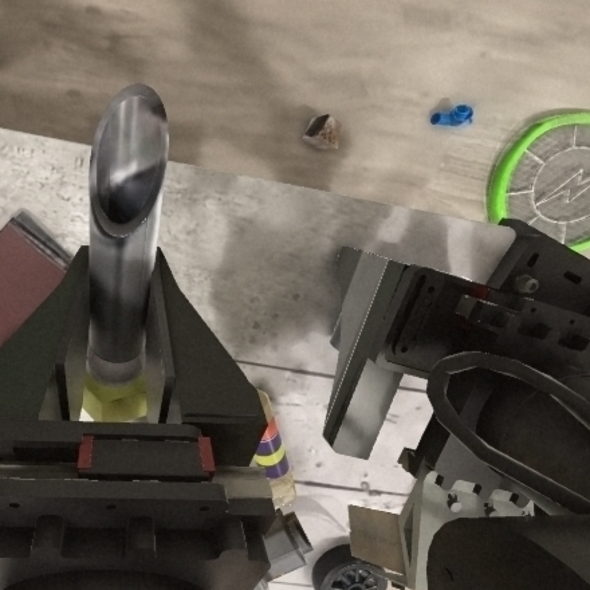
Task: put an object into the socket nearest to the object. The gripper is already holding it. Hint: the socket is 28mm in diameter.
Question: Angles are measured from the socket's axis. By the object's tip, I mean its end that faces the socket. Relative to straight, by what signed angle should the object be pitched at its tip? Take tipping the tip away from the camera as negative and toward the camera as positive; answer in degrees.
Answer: -11.4°
